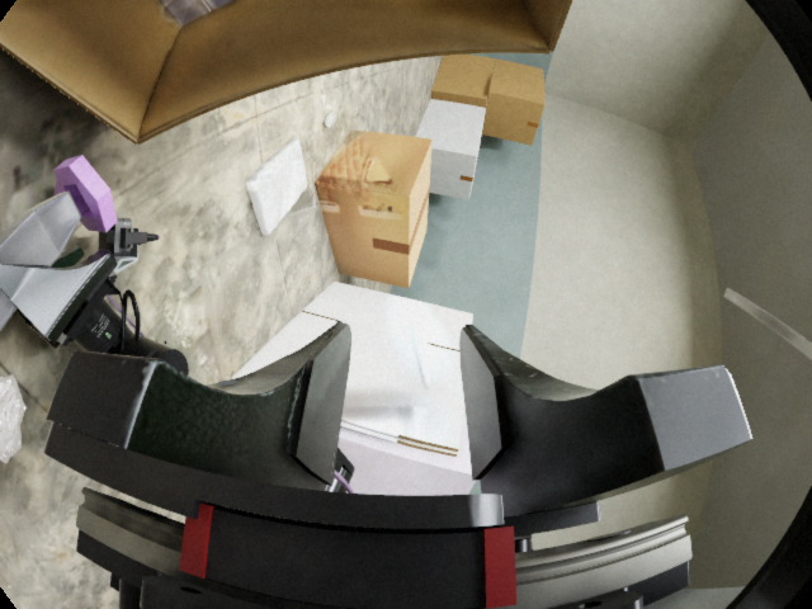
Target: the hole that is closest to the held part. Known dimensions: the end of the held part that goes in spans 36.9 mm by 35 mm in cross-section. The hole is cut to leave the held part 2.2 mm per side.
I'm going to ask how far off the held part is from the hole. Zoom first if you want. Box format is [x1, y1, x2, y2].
[0, 150, 140, 290]
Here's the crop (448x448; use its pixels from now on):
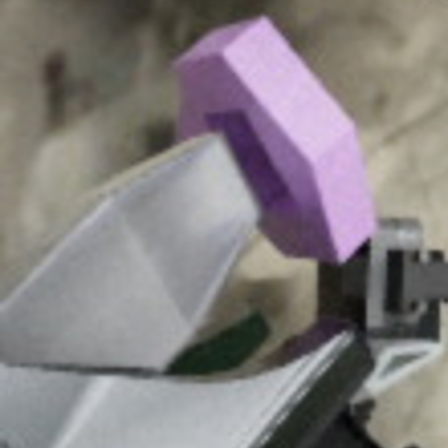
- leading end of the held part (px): (226, 175)
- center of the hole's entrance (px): (251, 164)
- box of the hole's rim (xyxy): [202, 109, 305, 216]
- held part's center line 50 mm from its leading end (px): (113, 283)
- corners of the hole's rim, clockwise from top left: (202, 114), (244, 109), (305, 216), (259, 213)
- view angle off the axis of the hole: 72°
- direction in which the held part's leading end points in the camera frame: [0.21, -0.73, 0.66]
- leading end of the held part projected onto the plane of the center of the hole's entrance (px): (248, 154)
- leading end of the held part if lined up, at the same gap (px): (230, 185)
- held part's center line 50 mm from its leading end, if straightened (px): (116, 290)
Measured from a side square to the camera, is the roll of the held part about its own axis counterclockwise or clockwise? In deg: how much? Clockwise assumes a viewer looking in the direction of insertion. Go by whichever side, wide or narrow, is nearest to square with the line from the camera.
clockwise, 12°
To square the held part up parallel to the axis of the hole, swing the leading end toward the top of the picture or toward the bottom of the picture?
up
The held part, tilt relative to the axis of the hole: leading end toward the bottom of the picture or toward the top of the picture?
down
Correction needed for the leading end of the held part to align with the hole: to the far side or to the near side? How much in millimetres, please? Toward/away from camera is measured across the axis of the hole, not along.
Unclear from this view: somewhere between 8.0 mm to the near side and 10.0 mm to the far side. A closer look or another angle would help.
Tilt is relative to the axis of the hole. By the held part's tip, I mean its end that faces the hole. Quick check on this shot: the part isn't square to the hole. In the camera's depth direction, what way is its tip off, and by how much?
Away from the camera, 3°
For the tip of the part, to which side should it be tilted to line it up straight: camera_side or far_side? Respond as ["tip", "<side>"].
["tip", "camera_side"]
